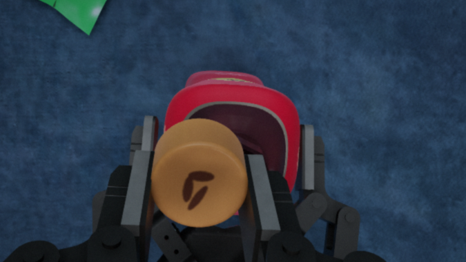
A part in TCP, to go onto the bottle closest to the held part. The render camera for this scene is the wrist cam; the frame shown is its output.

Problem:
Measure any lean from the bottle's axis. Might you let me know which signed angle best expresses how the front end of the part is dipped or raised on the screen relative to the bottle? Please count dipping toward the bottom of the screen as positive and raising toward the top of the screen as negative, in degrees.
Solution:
-16°

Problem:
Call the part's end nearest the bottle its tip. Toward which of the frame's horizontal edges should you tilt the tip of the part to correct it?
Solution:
Toward the bottom edge

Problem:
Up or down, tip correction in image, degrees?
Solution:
Down 16°

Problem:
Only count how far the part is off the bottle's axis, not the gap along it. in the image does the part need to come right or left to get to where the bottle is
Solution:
right

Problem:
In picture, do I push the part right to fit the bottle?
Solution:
Yes

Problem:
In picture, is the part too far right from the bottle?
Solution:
No

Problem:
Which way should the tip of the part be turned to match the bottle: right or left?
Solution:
Right

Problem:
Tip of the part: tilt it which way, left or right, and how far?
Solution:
2° to the right

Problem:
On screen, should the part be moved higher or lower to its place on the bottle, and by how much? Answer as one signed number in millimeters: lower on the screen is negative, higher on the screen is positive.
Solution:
-8.6 mm
